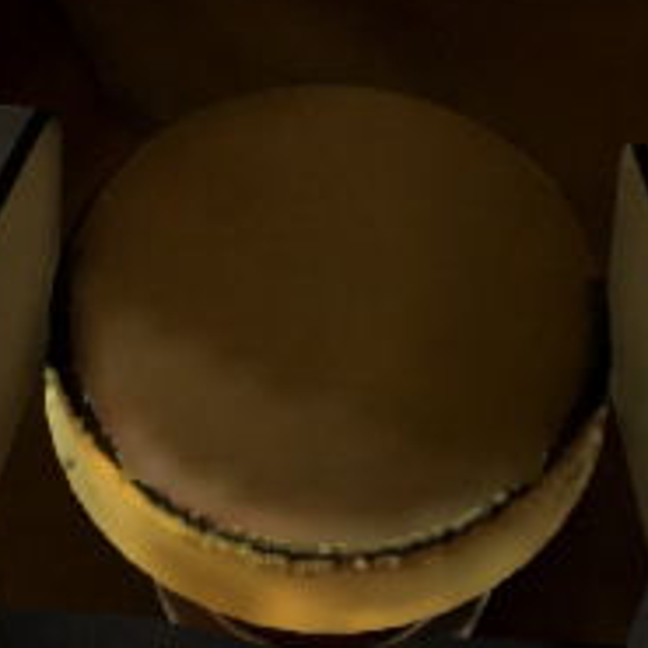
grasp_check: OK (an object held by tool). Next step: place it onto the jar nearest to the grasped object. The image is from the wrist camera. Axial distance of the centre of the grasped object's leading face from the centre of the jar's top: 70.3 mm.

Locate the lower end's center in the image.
(327, 359)
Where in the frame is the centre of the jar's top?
(324, 460)
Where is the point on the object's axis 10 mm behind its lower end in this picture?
(331, 298)
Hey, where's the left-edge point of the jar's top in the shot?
(153, 460)
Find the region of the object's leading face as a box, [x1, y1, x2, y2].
[45, 137, 606, 637]
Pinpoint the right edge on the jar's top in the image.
(495, 461)
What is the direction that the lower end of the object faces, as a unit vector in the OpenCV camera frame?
[-0.04, 0.72, 0.69]
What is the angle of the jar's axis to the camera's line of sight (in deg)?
13
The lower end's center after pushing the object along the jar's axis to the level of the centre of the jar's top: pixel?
(327, 516)
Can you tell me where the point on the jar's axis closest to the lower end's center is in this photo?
(324, 286)
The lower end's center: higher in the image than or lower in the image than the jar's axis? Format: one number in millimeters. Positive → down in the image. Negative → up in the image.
7
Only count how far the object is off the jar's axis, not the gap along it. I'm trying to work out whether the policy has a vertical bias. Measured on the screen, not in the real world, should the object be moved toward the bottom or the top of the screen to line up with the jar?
Top
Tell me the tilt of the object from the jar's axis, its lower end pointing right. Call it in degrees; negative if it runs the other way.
-2
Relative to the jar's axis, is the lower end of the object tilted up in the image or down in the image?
Down
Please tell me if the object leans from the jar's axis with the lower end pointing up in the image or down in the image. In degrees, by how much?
15° down
